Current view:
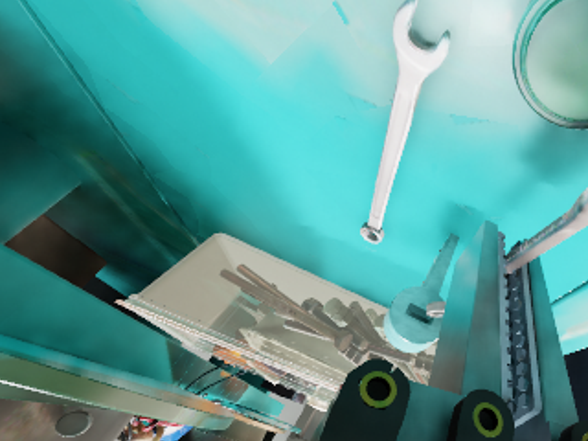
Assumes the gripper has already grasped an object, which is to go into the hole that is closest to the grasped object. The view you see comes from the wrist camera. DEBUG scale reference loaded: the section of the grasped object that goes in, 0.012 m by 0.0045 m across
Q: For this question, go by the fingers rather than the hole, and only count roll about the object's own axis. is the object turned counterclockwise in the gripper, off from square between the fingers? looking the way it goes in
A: yes
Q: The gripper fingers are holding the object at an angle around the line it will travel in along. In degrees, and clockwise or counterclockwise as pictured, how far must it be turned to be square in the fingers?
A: 18.1 degrees, clockwise
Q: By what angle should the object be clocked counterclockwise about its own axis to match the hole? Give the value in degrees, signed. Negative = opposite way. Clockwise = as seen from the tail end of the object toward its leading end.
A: -25.5
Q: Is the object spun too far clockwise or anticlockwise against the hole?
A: anticlockwise
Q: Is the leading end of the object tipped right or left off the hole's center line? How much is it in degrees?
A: 4.0 degrees left
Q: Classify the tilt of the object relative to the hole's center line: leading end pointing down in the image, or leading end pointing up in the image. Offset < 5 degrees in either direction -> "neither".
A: neither
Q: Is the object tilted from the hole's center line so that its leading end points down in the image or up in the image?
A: Up
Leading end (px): [435, 312]
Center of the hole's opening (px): [420, 314]
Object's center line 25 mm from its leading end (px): [455, 298]
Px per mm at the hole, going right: 2.1
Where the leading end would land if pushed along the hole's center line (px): [434, 313]
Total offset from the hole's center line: 7 mm
